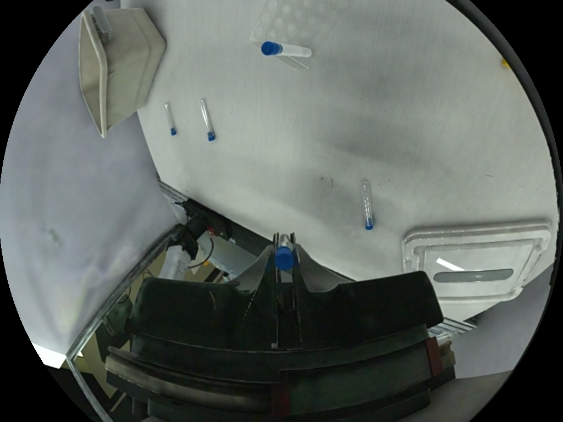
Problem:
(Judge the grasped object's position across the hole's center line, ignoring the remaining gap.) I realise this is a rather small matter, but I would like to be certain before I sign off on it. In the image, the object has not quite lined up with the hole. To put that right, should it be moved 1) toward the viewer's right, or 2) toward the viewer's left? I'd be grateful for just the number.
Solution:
1
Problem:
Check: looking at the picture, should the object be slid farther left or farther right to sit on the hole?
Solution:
Farther right
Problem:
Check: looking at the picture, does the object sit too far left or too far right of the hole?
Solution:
Too far left
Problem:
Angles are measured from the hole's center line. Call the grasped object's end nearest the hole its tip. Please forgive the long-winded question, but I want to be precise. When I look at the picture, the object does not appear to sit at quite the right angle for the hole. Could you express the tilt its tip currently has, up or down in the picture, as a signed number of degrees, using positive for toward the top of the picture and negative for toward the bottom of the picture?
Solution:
+14°
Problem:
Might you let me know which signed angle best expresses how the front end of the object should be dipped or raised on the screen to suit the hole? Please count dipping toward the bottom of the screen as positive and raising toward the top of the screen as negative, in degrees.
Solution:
+14°
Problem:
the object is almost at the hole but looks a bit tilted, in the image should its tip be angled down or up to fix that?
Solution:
its tip should be angled down.
